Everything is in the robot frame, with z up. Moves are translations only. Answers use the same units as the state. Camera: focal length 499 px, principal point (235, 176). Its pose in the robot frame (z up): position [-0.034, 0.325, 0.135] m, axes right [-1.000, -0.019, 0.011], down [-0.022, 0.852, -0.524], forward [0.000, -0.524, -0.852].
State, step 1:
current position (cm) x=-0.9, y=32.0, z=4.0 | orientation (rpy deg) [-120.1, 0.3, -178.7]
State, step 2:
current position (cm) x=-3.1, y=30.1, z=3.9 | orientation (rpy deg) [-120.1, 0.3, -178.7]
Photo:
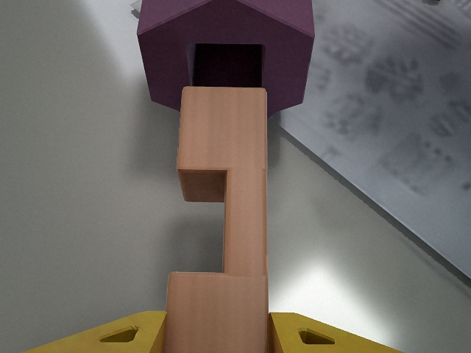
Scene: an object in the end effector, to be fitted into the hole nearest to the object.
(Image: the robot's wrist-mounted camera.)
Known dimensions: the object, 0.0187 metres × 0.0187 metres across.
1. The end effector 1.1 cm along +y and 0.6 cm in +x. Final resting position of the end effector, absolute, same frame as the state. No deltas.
x=-2.5, y=31.2, z=3.9
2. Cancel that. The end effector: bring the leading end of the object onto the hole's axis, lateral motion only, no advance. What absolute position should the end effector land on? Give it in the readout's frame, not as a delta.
x=-3.1, y=30.1, z=3.2
